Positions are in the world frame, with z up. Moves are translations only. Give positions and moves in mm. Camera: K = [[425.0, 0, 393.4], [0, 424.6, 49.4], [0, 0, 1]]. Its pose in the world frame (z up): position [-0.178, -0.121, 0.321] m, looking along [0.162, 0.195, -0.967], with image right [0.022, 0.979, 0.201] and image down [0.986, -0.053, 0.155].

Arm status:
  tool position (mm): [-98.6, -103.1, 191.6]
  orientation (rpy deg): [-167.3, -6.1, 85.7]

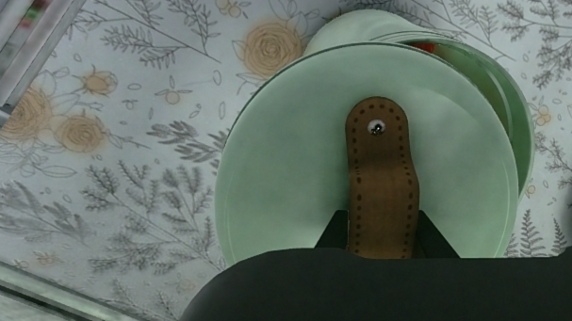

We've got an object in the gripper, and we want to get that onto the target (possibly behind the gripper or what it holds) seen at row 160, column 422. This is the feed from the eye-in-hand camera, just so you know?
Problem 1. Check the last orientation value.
[-167.3, -6.1, 85.7]

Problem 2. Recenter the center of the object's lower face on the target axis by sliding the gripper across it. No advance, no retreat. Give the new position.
[-101.3, -79.2, 191.6]
